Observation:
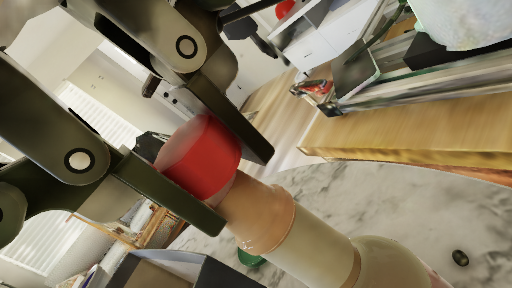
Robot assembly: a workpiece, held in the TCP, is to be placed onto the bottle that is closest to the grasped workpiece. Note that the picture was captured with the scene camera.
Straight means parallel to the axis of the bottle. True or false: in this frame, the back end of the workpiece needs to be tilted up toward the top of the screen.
False
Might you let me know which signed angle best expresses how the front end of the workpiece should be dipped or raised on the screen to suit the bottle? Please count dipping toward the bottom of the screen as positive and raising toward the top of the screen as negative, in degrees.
-4°
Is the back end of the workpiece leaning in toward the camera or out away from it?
toward
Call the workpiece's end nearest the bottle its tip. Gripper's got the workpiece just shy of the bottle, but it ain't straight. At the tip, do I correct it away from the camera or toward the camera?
Toward
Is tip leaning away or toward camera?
away
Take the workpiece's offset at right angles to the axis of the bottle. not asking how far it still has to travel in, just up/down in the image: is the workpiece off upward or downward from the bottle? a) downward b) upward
b
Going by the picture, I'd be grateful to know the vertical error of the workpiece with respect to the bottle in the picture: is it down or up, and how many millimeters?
Up, 3.8 mm
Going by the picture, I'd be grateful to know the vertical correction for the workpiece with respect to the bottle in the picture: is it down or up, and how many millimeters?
Down, 3.8 mm
